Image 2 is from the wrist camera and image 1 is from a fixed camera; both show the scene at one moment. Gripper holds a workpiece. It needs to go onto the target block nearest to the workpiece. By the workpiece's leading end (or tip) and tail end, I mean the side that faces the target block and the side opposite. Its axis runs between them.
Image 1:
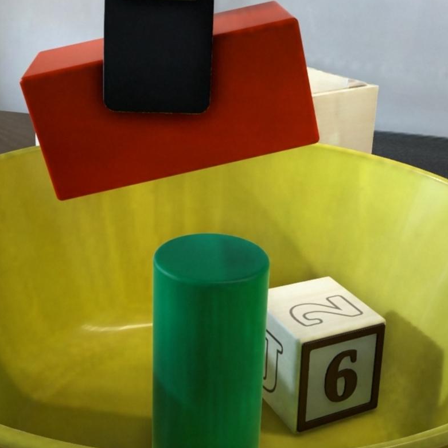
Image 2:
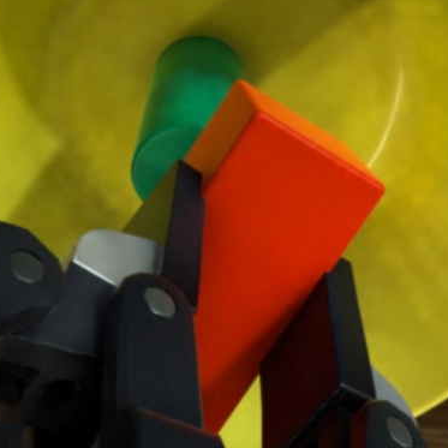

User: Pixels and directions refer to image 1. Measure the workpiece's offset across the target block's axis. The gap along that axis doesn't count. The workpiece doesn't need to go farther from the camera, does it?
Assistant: No, it doesn't.

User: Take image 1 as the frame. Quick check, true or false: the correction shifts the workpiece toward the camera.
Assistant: True

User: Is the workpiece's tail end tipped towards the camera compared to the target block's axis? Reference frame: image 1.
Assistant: yes

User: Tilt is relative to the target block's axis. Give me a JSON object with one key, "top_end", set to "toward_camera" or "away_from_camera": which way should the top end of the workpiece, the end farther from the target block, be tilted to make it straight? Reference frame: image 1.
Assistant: {"top_end": "away_from_camera"}

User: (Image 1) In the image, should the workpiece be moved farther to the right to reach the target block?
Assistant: Yes

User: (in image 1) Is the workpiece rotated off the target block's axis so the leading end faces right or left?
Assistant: right

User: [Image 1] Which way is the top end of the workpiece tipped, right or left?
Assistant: It's tipped left.

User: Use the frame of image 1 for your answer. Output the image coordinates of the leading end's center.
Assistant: [188, 154]

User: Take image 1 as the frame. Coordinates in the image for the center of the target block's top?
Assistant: [212, 255]

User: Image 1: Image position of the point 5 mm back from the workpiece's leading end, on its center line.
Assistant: [183, 135]

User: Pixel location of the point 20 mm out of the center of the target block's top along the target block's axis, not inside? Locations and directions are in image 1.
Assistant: [215, 178]

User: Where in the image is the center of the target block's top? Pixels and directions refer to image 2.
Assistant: [188, 175]

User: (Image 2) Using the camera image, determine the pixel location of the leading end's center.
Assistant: [216, 225]

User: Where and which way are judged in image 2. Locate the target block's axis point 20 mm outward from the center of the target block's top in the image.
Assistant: [183, 223]

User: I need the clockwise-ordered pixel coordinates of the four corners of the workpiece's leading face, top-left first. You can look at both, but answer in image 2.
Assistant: [236, 75], [347, 144], [197, 364], [85, 306]

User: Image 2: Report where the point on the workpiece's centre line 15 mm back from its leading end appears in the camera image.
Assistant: [224, 254]

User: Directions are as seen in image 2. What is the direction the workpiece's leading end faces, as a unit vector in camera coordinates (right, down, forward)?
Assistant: [-0.12, -0.21, 0.97]

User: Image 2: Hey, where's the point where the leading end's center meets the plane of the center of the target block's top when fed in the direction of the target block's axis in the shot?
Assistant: [219, 166]

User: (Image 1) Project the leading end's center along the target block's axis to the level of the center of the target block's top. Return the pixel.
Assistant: [185, 247]

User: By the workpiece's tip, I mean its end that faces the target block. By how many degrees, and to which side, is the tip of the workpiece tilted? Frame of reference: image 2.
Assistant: 7° to the left

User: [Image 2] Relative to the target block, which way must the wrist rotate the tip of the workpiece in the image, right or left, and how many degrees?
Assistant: Right, 7 degrees
